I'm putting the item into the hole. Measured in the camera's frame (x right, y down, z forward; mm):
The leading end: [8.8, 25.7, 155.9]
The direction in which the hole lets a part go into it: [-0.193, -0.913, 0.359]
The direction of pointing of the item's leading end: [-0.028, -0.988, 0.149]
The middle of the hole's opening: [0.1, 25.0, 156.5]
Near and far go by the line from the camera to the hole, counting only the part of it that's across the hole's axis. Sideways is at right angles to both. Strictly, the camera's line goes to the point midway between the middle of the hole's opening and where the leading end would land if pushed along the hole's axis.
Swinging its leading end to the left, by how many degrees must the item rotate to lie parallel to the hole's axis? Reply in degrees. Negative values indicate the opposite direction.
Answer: 10
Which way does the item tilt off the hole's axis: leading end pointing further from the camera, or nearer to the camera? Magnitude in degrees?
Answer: 12° nearer
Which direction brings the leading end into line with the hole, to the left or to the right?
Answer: Left
